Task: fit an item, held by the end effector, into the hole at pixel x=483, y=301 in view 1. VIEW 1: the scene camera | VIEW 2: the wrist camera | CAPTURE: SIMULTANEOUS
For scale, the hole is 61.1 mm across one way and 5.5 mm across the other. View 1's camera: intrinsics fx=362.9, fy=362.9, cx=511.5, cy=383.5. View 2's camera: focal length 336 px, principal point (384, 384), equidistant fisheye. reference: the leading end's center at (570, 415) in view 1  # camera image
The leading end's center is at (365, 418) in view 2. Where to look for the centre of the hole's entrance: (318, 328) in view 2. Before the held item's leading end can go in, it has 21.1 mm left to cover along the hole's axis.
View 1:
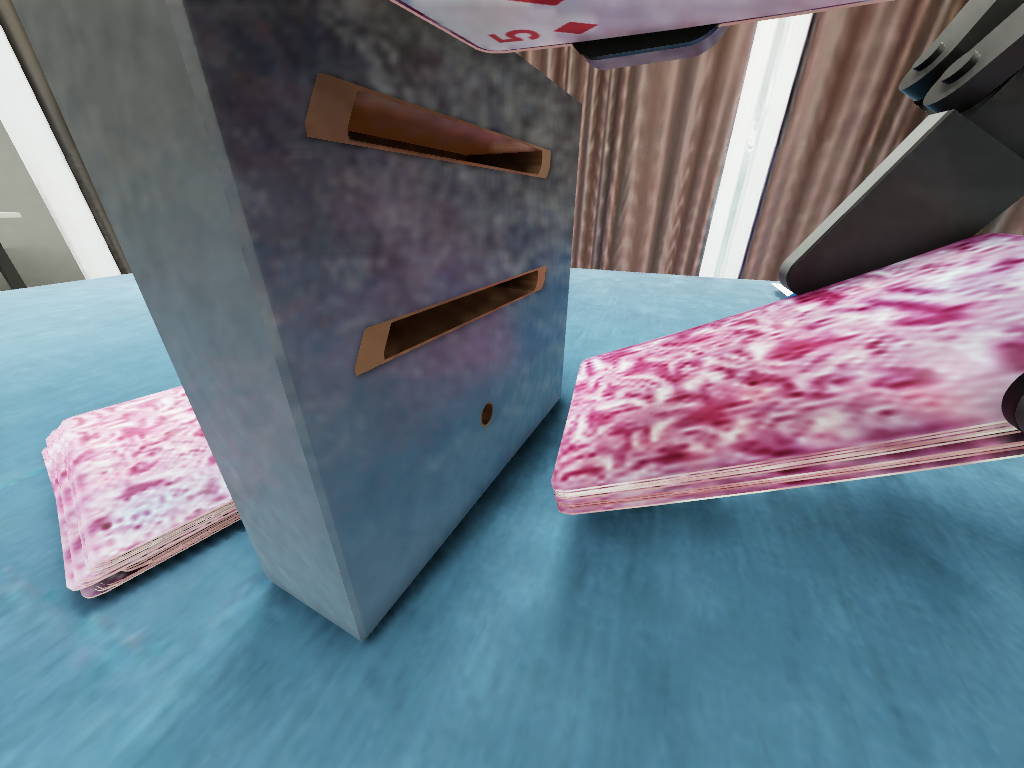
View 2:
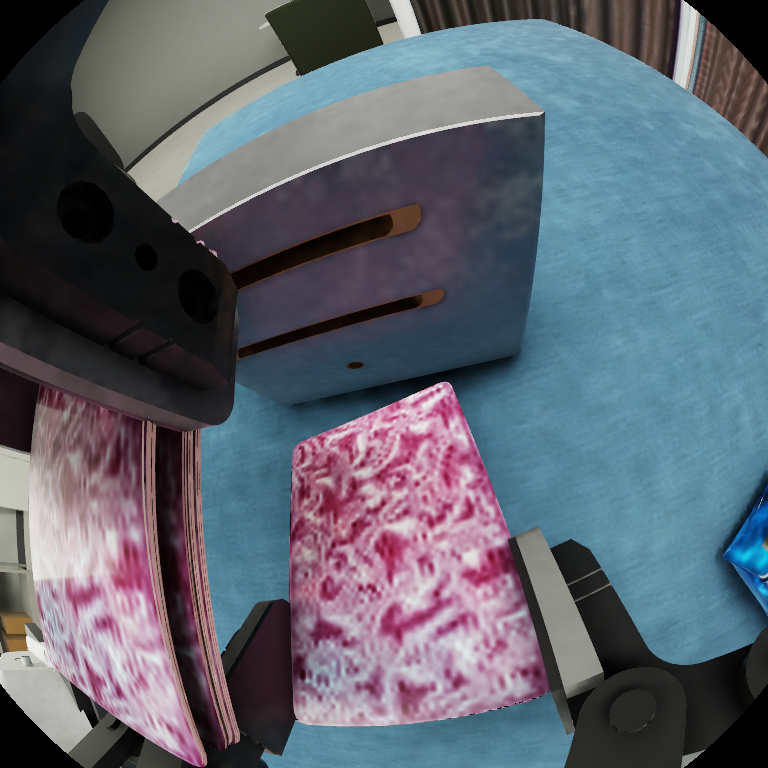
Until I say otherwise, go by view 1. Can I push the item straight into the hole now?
Not yet. Swing the item's tail end 28° down in the image and 2° away from the camera, pivoting on its leading end. Turn it 4° clockwise, as seen from its tail end. Shift the item 21.6 mm up in the image and 13.0 mm toward the camera. Then slide it straight in.
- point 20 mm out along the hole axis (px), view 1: (570, 313)
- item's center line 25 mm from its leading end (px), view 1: (684, 386)
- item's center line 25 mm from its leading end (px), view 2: (373, 483)
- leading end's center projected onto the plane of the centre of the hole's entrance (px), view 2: (359, 359)
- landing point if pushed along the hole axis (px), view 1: (492, 396)
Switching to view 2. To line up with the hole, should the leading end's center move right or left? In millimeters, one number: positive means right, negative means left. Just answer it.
-12.1
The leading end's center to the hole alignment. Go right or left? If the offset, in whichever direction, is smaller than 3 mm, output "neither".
left
